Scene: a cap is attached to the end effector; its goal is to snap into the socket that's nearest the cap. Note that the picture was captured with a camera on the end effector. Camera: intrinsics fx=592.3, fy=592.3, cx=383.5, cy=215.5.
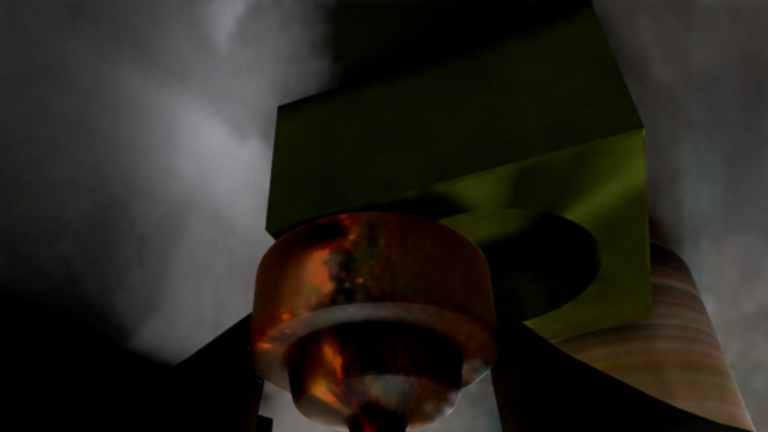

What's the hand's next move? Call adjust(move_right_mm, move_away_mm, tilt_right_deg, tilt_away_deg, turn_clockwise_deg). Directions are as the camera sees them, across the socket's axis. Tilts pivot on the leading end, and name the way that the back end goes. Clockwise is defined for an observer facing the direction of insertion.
adjust(27.7, 5.9, 0, 2, 0)
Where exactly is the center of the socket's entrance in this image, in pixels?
(483, 278)
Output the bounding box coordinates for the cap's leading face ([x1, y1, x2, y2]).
[256, 209, 489, 335]
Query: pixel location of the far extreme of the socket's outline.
(481, 329)
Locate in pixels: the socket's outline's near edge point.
(487, 209)
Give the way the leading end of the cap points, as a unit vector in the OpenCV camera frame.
[-0.03, -0.78, 0.62]
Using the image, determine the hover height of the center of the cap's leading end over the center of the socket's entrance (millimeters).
1.7 mm
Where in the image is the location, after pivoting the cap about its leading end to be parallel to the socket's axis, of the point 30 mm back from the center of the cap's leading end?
(377, 401)
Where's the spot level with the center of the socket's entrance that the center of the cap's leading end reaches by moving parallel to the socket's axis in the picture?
(373, 276)
